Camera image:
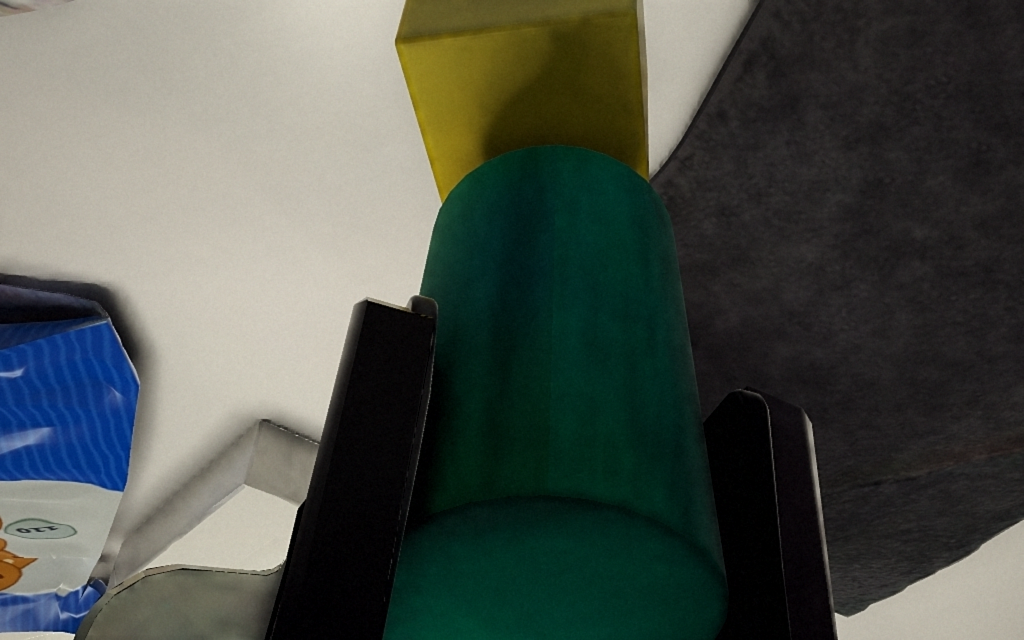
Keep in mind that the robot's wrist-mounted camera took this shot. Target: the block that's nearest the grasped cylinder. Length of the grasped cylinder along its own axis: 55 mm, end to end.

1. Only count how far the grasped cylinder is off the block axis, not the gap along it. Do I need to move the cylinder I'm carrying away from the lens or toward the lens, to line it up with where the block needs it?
I need to move it toward the lens.
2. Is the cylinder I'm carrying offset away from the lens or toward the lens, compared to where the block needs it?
It's offset away from the lens.
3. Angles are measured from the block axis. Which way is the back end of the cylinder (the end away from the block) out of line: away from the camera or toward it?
Toward it
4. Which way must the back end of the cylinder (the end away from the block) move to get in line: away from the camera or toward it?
Away from the camera
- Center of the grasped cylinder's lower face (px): (552, 246)
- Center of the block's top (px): (529, 123)
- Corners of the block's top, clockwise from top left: (392, 36), (638, 11), (647, 198), (440, 213)
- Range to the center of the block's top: 12.7 cm
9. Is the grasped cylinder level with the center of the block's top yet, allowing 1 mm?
No
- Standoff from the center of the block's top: 13.6 mm
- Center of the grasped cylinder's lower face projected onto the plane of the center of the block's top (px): (554, 175)
